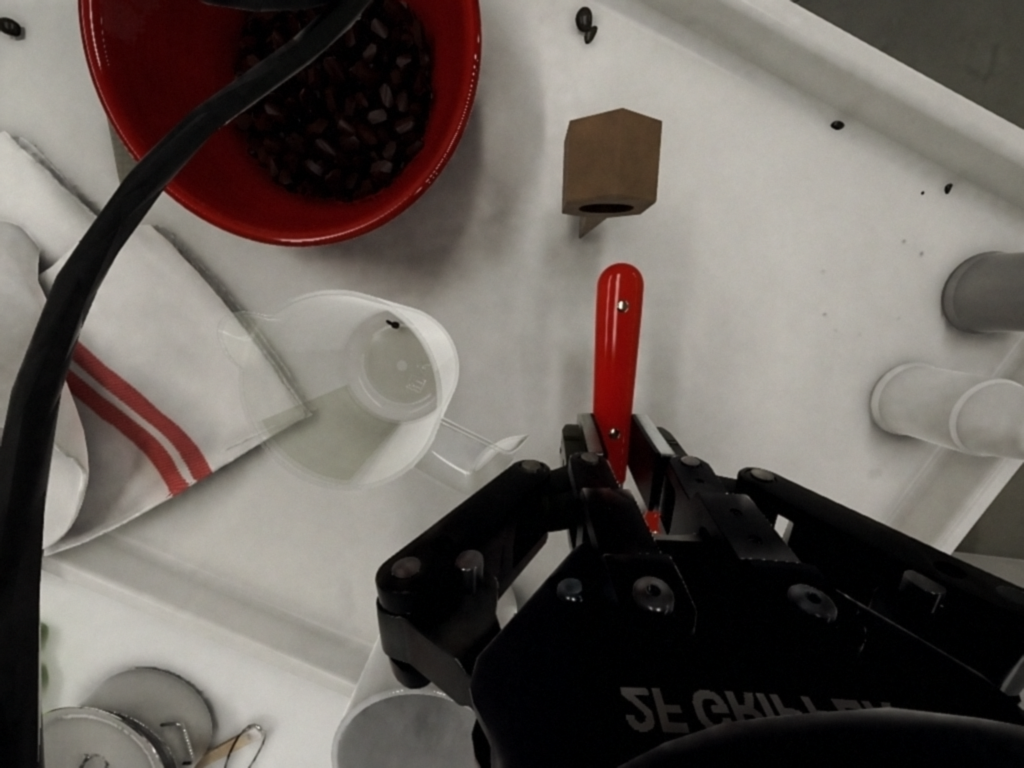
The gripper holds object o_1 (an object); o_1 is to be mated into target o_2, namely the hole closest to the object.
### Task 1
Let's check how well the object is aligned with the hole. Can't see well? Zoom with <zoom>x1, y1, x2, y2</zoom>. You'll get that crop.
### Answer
<zoom>490, 150, 750, 410</zoom>
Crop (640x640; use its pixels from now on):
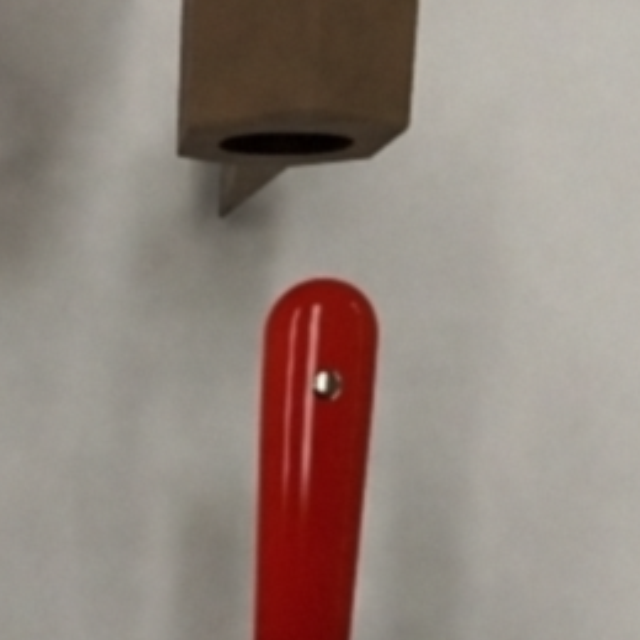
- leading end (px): x=324, y=278
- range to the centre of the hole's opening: 17.4 cm
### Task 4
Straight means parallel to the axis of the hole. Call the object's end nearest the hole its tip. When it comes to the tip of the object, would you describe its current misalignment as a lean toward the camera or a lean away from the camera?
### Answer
Away
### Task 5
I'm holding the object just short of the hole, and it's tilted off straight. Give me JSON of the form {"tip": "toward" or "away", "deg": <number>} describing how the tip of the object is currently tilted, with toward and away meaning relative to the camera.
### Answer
{"tip": "away", "deg": 3}
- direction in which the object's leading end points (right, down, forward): [0.03, -0.99, -0.14]
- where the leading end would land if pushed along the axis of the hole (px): x=332, y=134
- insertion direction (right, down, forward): [0.01, -0.98, -0.19]
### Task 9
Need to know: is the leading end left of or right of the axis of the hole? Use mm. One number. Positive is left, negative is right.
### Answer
-7
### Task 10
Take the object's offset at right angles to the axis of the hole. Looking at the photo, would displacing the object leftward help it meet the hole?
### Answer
Yes
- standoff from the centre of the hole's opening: 21 mm
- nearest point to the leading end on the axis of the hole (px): x=278, y=282
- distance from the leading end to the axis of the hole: 9 mm
